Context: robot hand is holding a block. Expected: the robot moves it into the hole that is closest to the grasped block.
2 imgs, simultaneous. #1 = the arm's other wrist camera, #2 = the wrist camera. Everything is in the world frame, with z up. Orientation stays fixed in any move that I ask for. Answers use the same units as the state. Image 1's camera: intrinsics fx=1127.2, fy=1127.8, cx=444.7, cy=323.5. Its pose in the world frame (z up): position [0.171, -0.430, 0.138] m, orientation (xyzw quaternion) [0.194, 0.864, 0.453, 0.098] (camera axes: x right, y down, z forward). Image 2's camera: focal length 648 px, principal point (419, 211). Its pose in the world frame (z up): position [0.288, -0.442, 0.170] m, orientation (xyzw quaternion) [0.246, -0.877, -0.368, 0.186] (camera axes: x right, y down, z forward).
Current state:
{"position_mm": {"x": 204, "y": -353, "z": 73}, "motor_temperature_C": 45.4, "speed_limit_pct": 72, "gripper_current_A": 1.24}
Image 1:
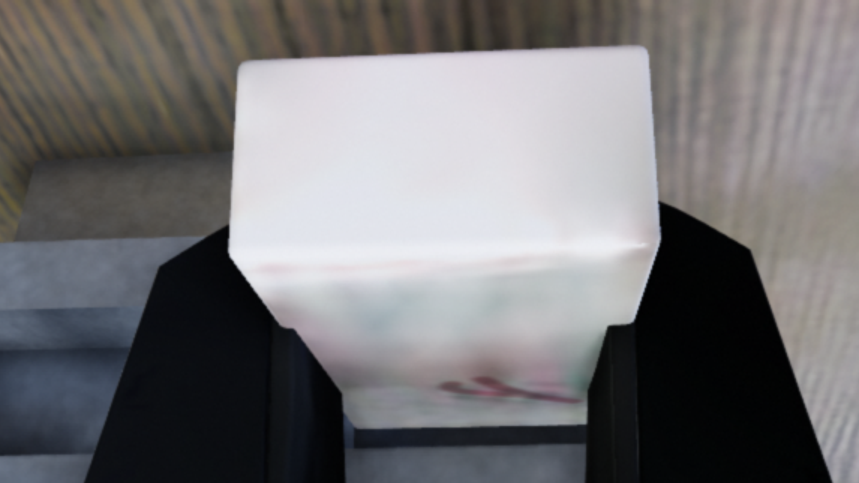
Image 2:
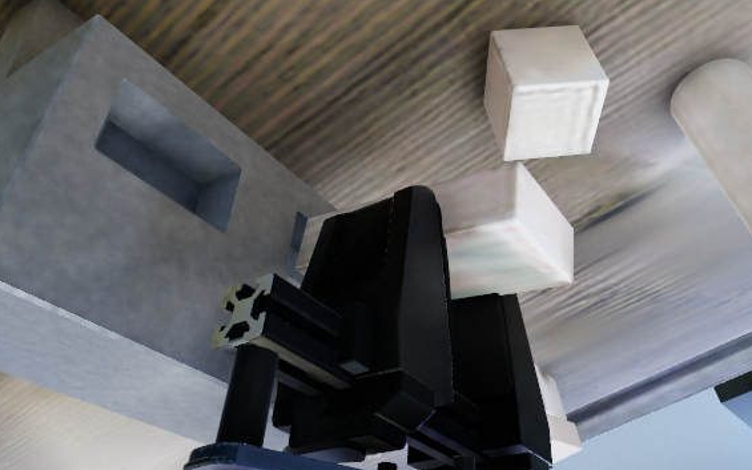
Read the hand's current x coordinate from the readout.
204 mm
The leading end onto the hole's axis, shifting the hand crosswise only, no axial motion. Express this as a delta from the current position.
{"x": 0, "y": 0, "z": 0}
